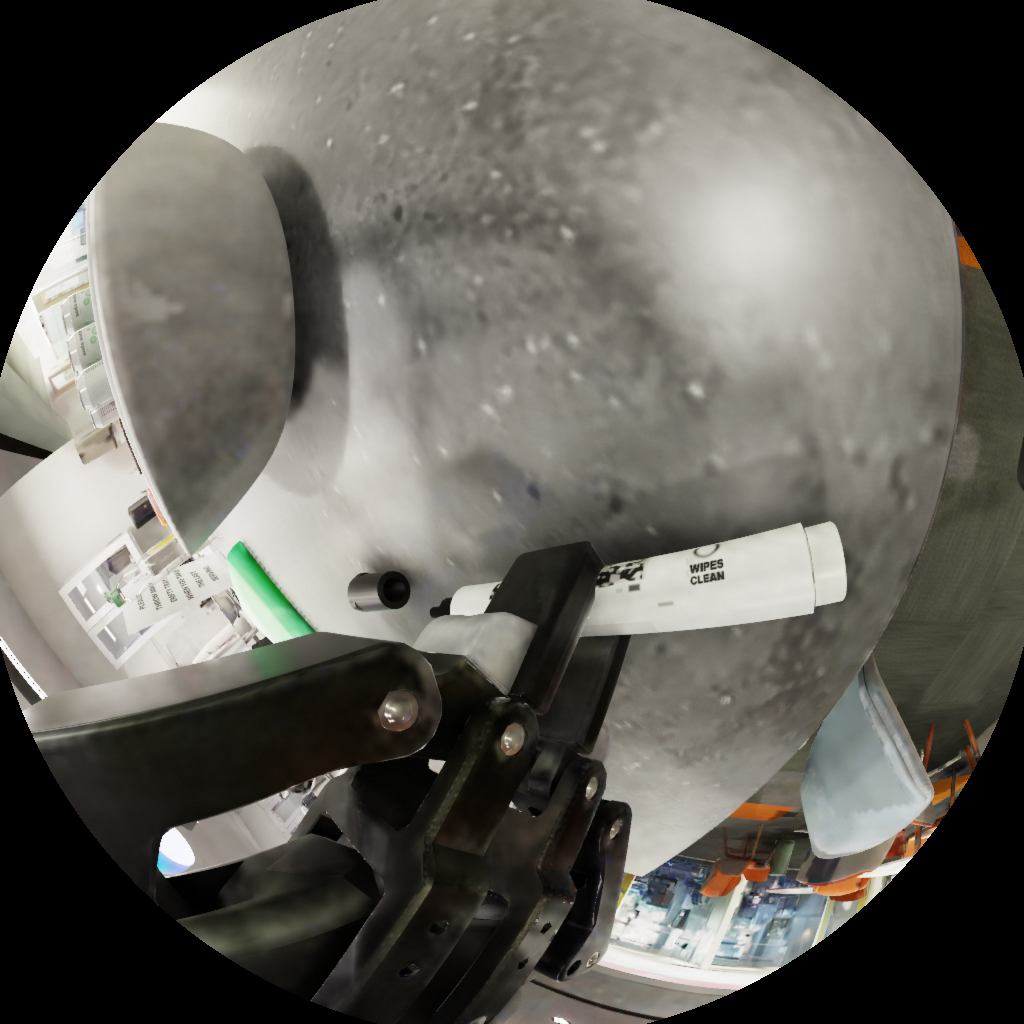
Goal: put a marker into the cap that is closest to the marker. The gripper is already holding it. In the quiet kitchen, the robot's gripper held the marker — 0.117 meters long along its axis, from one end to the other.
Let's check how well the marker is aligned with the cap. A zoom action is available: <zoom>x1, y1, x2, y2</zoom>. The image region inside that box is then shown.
<zoom>350, 550, 520, 720</zoom>
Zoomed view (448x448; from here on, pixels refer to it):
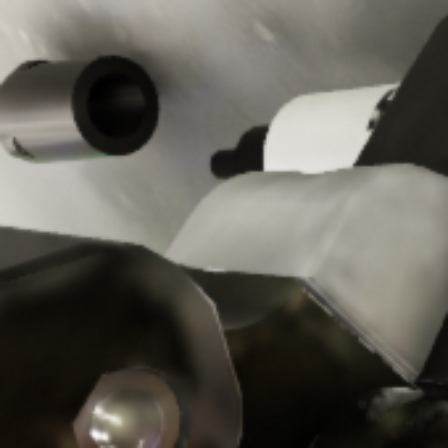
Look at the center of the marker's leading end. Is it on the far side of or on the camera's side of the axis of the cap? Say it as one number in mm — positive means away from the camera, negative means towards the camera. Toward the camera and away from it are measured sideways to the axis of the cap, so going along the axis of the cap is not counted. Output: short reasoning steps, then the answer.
Leading end at [213, 165], cap at [116, 105]
Gap along the axis ≈ 29.9 mm
Pushed straight in, it lands at [107, 166]
Its miss has a component of 13.4 px towards the camera
Scale that way ≈ 5.5 px/mm
Offset = 13.4 / 5.5 = 2.4 mm
Answer: -2.4
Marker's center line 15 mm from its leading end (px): [285, 162]
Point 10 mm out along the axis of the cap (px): [147, 102]
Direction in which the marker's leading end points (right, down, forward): [-0.73, 0.22, 0.64]
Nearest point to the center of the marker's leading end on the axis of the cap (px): [222, 93]
